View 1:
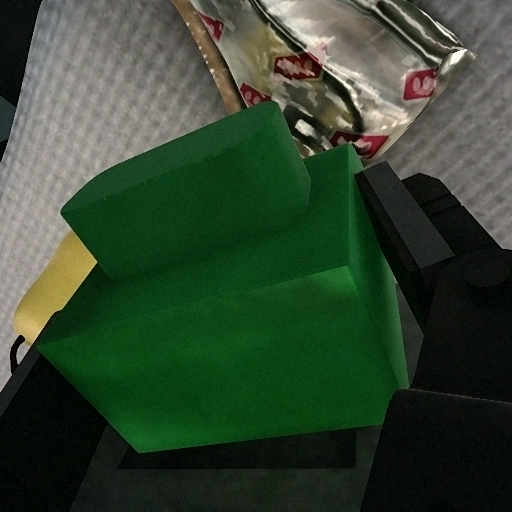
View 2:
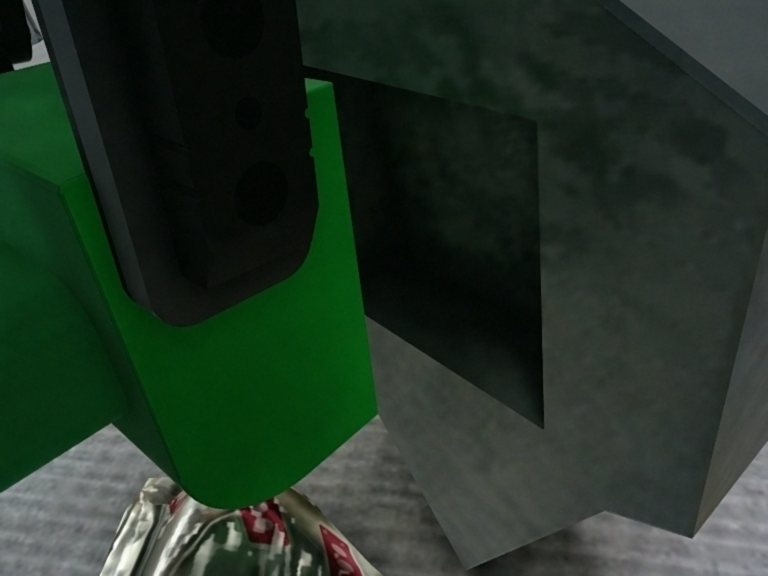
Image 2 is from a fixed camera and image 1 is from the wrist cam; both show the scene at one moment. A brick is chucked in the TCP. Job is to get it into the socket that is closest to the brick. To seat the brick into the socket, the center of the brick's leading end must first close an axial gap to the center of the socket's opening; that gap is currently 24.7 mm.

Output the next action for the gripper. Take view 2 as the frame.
Tilt the brick's rear end 10° to the far side, pivoting on its leading end. Move the brick 18.1 mm toward the bottom of the picture and 8.3 mm to the near side. Then slide it straight in.
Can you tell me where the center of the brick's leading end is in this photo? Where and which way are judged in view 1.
(276, 334)
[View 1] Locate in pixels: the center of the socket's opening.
(251, 379)
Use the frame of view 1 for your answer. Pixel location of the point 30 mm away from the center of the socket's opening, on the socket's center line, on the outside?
(221, 302)
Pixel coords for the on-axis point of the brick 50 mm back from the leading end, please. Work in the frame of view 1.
(180, 169)
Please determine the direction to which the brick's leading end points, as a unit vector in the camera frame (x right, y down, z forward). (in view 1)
[0.42, 0.77, 0.48]
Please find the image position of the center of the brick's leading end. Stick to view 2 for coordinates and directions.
(240, 226)
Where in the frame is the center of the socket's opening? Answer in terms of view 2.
(404, 239)
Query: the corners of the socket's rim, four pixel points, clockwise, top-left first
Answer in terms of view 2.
(271, 57), (536, 120), (544, 430), (339, 298)
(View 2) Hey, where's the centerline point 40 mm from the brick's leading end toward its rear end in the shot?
(27, 332)
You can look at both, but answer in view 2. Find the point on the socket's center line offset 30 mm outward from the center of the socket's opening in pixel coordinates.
(280, 318)
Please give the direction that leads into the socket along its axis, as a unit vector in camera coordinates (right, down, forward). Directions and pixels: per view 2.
[0.74, -0.50, 0.44]
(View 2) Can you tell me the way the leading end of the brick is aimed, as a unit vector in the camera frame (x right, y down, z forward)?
[0.67, -0.46, 0.58]
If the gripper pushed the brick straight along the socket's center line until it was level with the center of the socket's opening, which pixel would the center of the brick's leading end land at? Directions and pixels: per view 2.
(342, 171)
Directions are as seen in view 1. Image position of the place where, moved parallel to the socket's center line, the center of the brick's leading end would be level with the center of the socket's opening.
(299, 401)
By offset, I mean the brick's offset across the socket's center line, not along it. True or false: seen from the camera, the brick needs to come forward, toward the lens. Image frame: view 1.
False
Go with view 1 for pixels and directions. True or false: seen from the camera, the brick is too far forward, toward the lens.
True
